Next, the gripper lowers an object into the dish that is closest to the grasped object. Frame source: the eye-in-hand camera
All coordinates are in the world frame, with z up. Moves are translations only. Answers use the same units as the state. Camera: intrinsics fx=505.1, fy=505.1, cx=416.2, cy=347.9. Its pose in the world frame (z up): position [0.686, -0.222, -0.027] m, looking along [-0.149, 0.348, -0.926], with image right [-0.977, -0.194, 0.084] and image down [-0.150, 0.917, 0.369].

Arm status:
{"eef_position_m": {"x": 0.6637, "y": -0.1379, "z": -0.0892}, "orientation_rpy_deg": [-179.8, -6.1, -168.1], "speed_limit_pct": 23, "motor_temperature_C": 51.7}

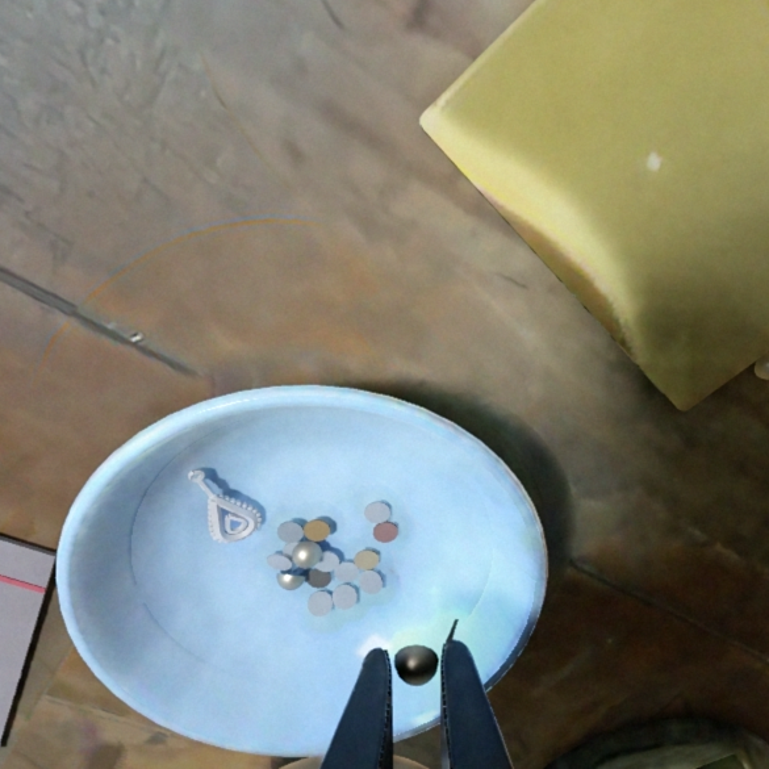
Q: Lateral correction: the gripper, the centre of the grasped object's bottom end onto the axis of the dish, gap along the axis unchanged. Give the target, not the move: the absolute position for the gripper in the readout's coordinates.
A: {"x": 0.6829, "y": -0.1383, "z": -0.0892}
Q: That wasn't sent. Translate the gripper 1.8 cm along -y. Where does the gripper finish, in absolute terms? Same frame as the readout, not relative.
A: {"x": 0.6637, "y": -0.1559, "z": -0.0892}
